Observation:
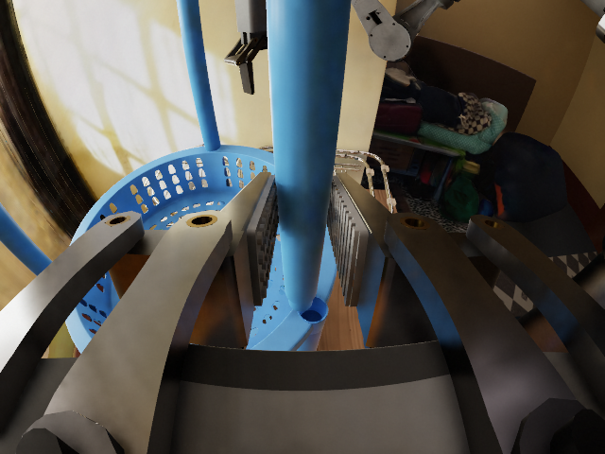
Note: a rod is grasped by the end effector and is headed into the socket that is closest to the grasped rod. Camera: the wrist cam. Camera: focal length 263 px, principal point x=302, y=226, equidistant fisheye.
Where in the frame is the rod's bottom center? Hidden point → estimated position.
x=300, y=301
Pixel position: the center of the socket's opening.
x=312, y=309
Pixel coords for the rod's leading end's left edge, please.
x=288, y=300
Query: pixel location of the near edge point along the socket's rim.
x=311, y=321
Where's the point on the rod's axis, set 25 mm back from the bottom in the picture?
x=301, y=285
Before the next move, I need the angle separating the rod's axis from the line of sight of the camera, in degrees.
23.5
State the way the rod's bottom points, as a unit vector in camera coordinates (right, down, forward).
[-0.02, 0.64, 0.77]
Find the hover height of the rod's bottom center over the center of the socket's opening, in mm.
2.1
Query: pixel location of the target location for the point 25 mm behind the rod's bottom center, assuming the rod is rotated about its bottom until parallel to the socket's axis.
x=300, y=285
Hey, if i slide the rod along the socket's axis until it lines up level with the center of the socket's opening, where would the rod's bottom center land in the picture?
x=300, y=302
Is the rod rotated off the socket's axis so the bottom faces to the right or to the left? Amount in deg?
0.1 deg left
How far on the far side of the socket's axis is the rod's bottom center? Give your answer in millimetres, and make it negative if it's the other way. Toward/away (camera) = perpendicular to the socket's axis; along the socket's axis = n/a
4.9
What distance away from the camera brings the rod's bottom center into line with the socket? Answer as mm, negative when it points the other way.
-4.9
